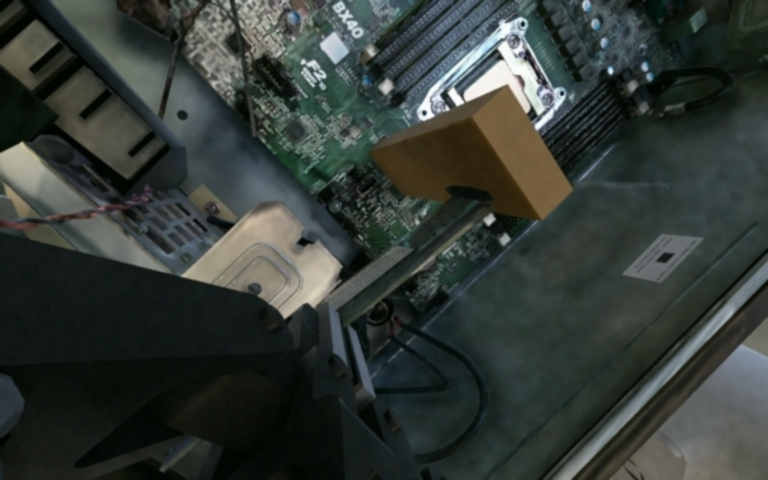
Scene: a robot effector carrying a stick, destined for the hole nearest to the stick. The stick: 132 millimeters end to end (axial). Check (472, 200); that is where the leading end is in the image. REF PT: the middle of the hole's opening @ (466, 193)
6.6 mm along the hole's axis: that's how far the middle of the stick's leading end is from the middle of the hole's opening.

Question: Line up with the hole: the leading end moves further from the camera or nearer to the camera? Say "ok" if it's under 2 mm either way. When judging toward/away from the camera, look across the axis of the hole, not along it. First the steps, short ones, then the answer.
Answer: Leading end at (472, 200), hole at (466, 193)
Gap along the axis ≈ 6.6 mm
Pushed straight in, it lands at (486, 187)
Its miss has a component of 18.2 px nearer to the camera
Scale that way ≈ 0.94 px/mm
Offset = 18.2 / 0.94 = 19.4 mm
Answer: Further
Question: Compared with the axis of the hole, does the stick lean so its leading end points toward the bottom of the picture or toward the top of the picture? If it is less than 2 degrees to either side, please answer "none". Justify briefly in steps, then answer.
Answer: Leading end at (472, 200)
50 mm back along its center line: (360, 289)
If it were straight, that would be at (366, 299)
The difference has a component of 11.7 px toward the top of the picture
At about 2.91 px/mm, that's 11.7 / 2.91 = 4.0 mm
Its back end leans asin(4.0 / 50) = 5° that way, so its leading end points toward the bottom of the picture
Answer: Down
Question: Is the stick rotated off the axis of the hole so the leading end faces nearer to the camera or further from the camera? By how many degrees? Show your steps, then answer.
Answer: If it were straight, the stick would be seen about 72° from end-on
It's seen about 76° from end-on
Its back end leans 76 - 72 = 4° further from the camera, so its leading end points nearer to the camera
Answer: 4 degrees nearer
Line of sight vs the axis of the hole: 71 degrees
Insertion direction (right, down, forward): [0.73, -0.68, 0.05]
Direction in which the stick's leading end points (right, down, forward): [0.78, -0.62, -0.03]
